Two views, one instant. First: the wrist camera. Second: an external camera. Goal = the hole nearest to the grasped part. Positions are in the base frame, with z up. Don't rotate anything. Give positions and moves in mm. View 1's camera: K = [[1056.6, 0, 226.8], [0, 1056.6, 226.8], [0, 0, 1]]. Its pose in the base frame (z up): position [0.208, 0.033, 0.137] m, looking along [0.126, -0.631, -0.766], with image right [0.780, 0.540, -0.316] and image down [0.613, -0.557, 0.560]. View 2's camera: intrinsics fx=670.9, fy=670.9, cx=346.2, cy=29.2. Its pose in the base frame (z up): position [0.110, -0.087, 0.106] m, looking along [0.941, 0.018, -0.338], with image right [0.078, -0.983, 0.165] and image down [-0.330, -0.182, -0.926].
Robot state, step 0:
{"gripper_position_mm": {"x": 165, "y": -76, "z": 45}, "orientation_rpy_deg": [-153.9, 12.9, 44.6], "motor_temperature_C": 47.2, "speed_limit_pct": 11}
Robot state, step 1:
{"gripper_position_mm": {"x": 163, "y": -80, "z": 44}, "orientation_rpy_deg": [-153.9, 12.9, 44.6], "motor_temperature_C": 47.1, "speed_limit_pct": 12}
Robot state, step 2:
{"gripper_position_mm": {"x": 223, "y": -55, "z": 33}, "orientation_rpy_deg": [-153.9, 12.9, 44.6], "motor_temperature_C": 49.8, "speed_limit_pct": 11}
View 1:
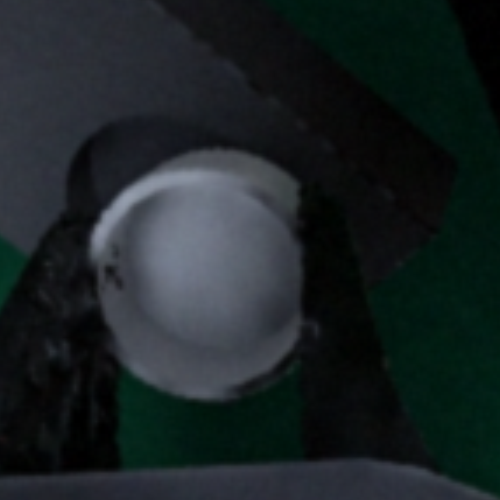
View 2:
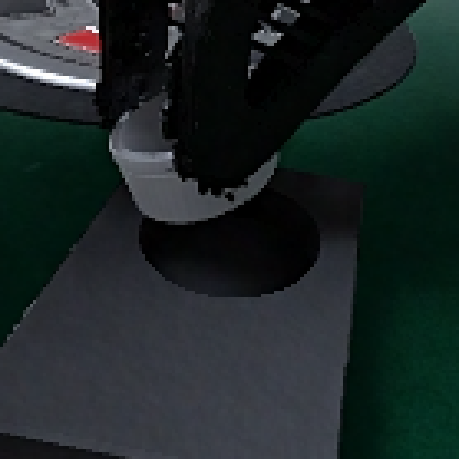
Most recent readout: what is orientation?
[-153.9, 12.9, 44.6]

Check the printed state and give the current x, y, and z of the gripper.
{"x": 223, "y": -55, "z": 33}

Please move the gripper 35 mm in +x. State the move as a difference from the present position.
{"x": 35, "y": 0, "z": 0}

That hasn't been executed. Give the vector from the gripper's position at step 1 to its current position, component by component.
{"x": 60, "y": 25, "z": -11}

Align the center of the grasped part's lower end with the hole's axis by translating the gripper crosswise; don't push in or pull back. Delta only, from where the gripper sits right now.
{"x": -7, "y": -7, "z": 0}
